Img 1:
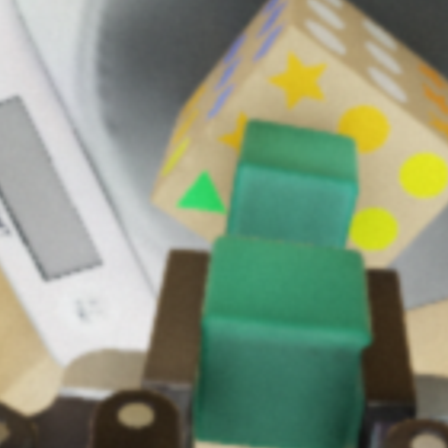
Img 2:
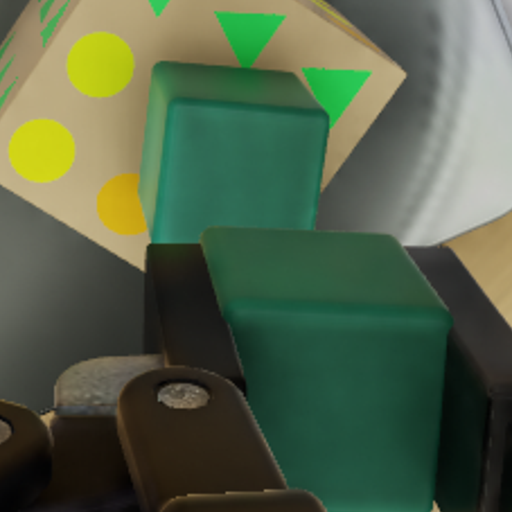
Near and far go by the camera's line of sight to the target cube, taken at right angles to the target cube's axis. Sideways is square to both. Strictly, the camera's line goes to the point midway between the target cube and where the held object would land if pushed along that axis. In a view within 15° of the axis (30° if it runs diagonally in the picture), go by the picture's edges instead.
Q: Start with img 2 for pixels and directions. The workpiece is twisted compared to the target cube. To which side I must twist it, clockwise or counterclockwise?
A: Clockwise
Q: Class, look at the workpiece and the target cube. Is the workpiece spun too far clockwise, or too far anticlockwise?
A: anticlockwise
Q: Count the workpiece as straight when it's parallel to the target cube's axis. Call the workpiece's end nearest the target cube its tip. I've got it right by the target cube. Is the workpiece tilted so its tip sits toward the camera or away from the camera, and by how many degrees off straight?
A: Tip away from the camera, 1.9°
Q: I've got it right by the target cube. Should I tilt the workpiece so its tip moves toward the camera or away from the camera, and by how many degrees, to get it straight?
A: Tip toward the camera, 1.9°
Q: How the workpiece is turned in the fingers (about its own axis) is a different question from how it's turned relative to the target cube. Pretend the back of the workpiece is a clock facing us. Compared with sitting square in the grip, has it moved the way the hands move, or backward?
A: It has moved the way the hands move, 2.1°.
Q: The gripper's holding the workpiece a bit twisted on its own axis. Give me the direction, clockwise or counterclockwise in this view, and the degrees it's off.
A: Clockwise, 2.1°
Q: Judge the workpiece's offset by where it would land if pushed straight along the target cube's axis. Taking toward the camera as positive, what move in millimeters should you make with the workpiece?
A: 5.0 mm
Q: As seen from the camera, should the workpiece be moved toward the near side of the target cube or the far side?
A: near
